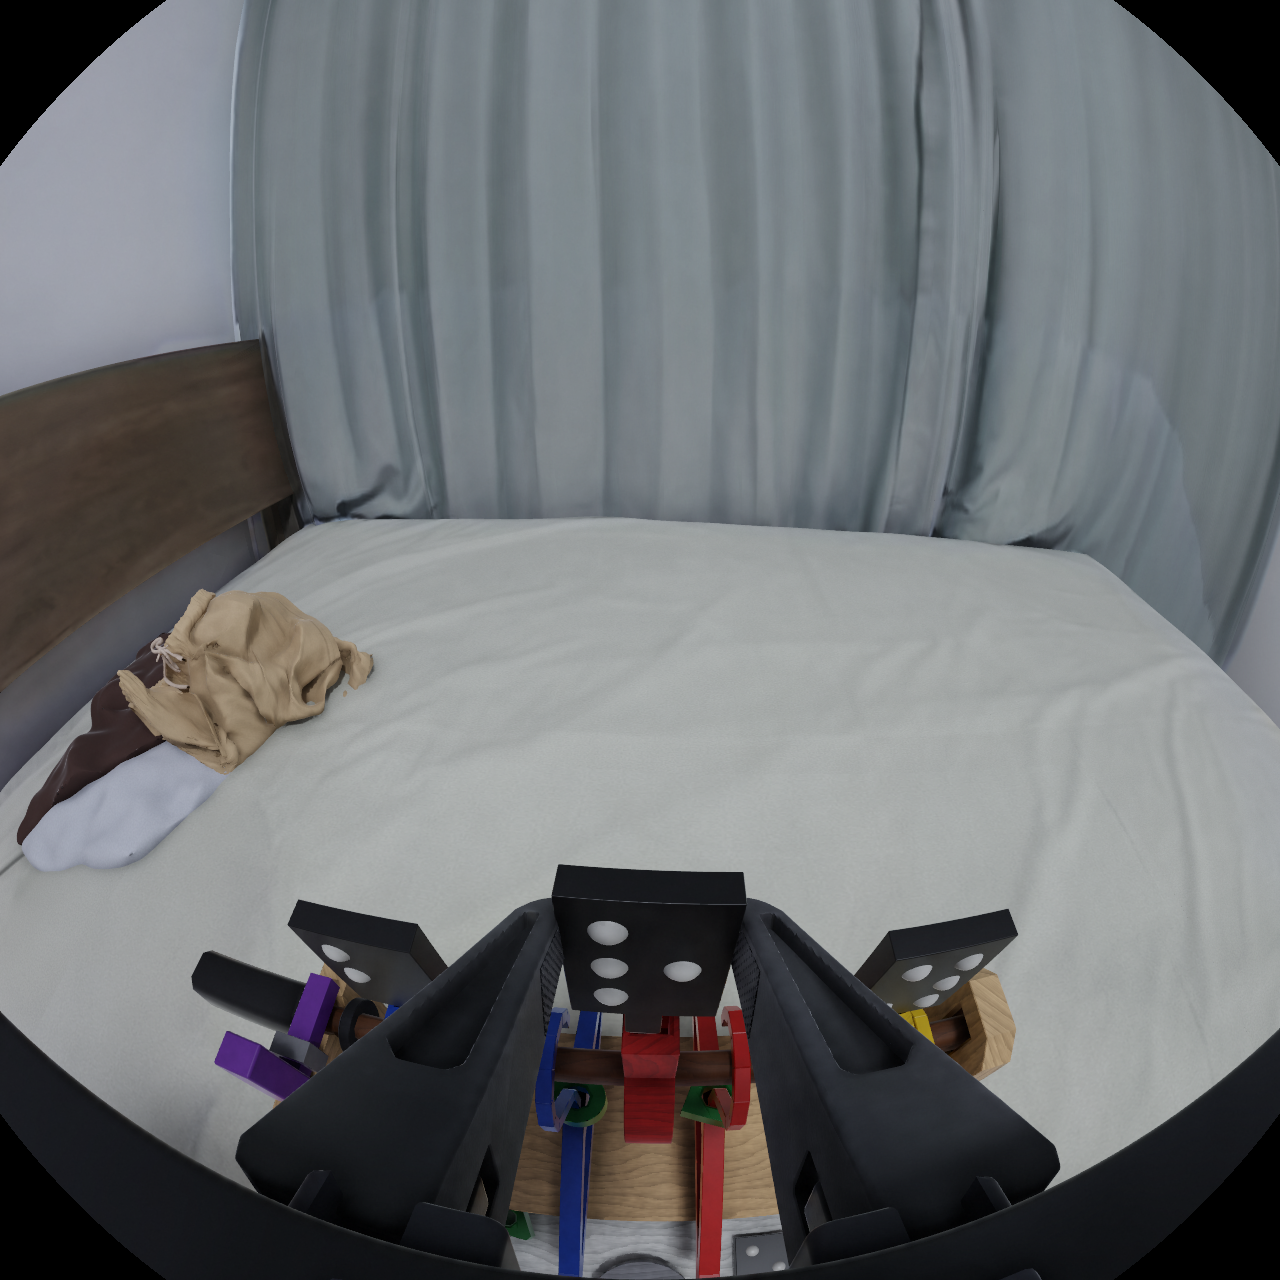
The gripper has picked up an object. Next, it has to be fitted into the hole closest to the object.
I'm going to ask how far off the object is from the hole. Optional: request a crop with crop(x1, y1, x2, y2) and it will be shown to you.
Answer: crop(550, 970, 700, 1120)
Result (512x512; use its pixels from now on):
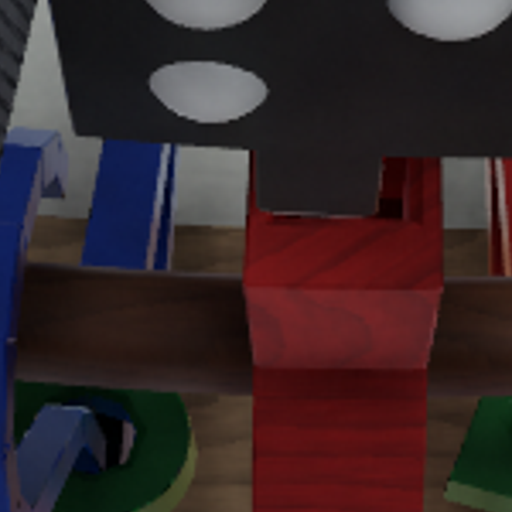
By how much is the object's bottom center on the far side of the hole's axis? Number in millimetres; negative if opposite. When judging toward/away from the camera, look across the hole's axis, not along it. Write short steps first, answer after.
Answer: Bottom at (317, 197), hole at (345, 177)
Gap along the axis ≈ 7.9 mm
Pushed straight in, it lands at (317, 231)
Its miss has a component of 53.6 px towards the camera
Scale that way ≈ 12.17 px/mm
Offset = 53.6 / 12.17 = 4.4 mm
Final answer: -4.4
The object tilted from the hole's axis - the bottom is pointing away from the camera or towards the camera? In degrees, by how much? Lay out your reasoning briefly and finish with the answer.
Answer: If it were straight, the object would be seen about 19° from end-on
It's seen about 23° from end-on
Its tail end leans 23 - 19 = 4° away from the camera, so its bottom points towards the camera
Final answer: 4 degrees towards
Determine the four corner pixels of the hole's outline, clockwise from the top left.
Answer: (277, 134), (414, 136), (415, 221), (273, 219)
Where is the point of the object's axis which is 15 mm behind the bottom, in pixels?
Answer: (322, 107)
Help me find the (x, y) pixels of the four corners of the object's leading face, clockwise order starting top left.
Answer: (267, 170), (370, 174), (368, 225), (263, 220)
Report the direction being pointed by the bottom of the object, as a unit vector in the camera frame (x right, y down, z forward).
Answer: [-0.01, 0.90, 0.44]
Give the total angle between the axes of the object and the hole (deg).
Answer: 4
